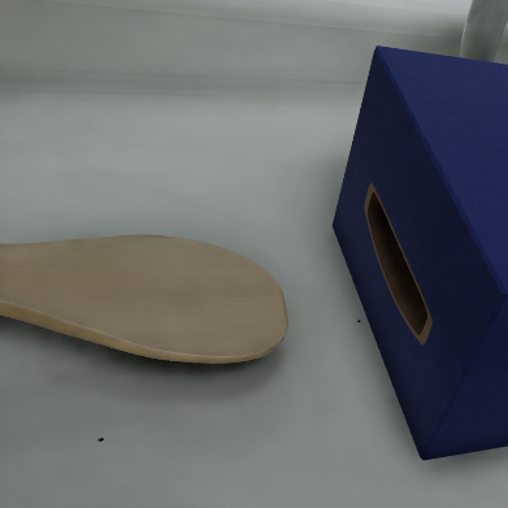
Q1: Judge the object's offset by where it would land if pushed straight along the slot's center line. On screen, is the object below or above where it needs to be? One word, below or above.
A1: below
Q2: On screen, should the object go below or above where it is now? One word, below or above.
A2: above
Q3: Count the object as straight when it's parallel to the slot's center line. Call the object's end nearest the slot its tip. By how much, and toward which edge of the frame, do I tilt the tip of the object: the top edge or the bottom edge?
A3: 9° toward the top edge
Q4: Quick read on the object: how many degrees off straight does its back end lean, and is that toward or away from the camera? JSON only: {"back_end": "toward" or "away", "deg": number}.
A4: {"back_end": "toward", "deg": 2}
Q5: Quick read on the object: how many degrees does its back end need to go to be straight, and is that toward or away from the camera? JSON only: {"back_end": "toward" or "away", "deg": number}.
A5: {"back_end": "away", "deg": 2}
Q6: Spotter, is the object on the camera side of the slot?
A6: No
